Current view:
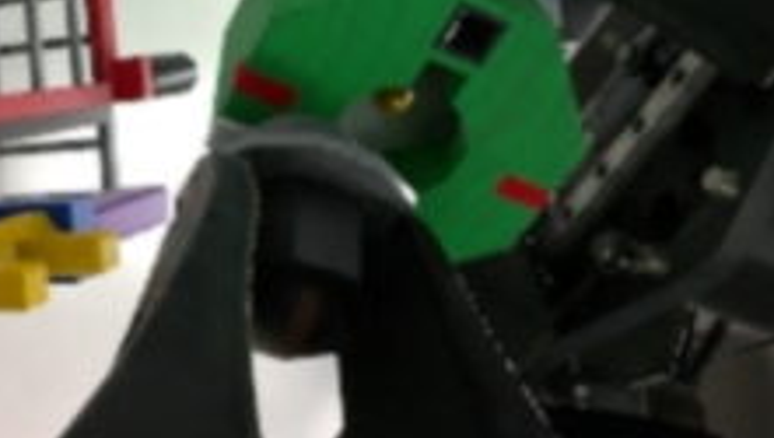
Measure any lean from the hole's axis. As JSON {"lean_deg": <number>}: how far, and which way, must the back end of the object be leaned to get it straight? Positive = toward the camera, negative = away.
{"lean_deg": 9.7}
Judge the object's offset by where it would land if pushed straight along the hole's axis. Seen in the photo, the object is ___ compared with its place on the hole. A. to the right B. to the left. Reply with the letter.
B
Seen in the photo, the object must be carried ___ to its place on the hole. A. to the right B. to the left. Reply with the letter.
A
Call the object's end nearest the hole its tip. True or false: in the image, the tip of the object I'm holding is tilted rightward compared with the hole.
True
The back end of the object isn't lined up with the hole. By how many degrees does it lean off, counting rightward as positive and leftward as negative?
-4.2°
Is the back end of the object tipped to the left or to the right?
left
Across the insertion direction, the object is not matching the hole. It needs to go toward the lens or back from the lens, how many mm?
Back from the lens, 1.9 mm.
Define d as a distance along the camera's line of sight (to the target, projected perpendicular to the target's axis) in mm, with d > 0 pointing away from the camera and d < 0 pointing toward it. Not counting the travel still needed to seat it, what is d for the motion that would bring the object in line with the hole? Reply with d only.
1.9
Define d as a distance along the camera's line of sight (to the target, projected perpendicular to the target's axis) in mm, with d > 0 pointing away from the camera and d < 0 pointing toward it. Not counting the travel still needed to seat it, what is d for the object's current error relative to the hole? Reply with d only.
-1.9
